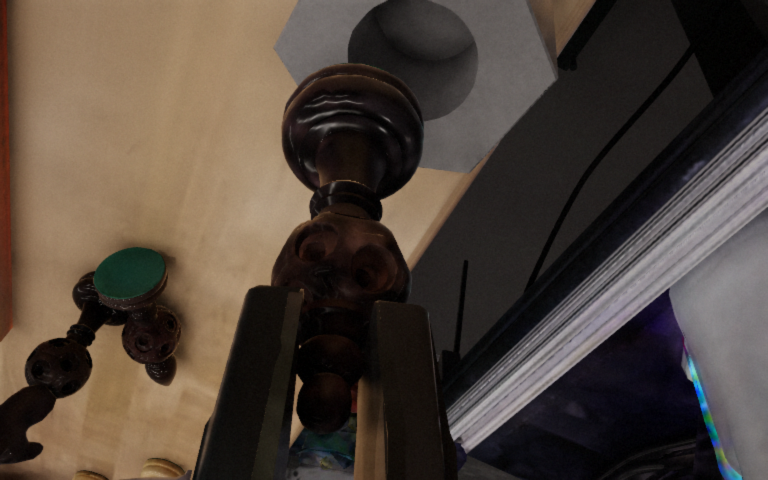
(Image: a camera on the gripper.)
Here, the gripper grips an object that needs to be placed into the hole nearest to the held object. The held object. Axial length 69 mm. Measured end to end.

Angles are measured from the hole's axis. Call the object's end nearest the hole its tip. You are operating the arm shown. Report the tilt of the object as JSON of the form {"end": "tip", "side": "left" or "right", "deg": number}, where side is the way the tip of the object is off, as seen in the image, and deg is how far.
{"end": "tip", "side": "left", "deg": 9}
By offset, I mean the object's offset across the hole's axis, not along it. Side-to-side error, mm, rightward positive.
-7 mm
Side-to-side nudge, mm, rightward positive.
7 mm
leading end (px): [354, 123]
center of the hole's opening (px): [411, 63]
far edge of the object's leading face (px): [336, 176]
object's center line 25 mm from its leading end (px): [346, 201]
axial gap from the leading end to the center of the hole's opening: 31 mm
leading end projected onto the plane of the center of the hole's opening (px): [380, 58]
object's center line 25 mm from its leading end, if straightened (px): [324, 197]
